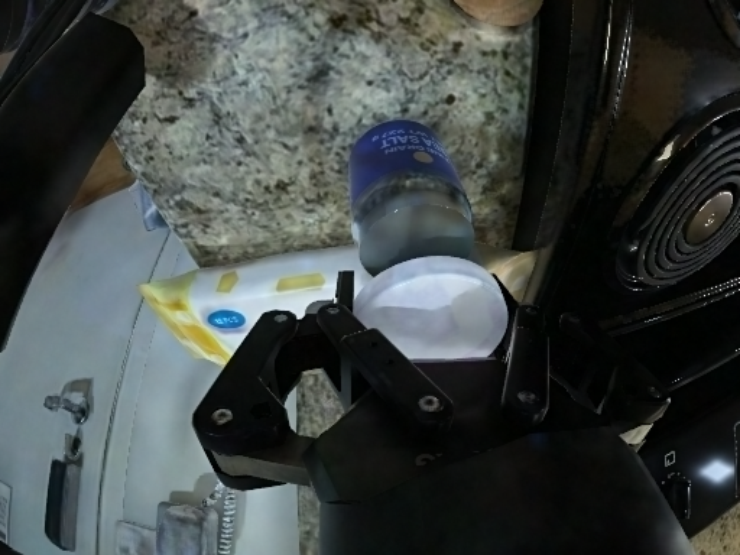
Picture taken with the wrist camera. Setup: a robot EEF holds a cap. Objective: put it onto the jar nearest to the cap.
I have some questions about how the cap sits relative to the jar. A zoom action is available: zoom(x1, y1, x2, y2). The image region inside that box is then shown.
zoom(290, 130, 550, 390)
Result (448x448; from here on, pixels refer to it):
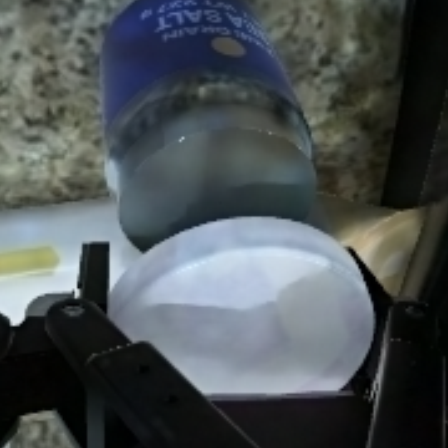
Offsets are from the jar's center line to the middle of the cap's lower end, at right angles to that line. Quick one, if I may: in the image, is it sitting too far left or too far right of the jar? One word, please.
left
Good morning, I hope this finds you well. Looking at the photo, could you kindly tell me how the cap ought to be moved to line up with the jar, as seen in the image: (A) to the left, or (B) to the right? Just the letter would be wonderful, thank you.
B
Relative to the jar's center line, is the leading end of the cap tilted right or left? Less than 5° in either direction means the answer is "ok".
ok
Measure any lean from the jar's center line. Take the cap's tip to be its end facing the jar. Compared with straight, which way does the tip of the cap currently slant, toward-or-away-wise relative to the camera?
Away from the camera
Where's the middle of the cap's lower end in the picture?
x=235, y=324
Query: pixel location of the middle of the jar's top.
x=219, y=206
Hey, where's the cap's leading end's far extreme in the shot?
x=251, y=400
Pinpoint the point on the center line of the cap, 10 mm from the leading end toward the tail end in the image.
x=241, y=354
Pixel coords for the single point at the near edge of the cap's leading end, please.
x=211, y=218
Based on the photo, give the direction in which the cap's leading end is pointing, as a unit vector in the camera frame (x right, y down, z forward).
[-0.02, -0.63, 0.77]
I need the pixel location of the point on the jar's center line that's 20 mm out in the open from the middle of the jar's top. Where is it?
x=232, y=260
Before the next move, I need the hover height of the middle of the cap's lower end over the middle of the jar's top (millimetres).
39.4
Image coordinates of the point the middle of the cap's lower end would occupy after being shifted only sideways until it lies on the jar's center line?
x=246, y=322
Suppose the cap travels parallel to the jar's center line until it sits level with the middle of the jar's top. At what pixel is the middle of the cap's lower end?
x=210, y=208
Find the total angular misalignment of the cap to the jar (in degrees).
12
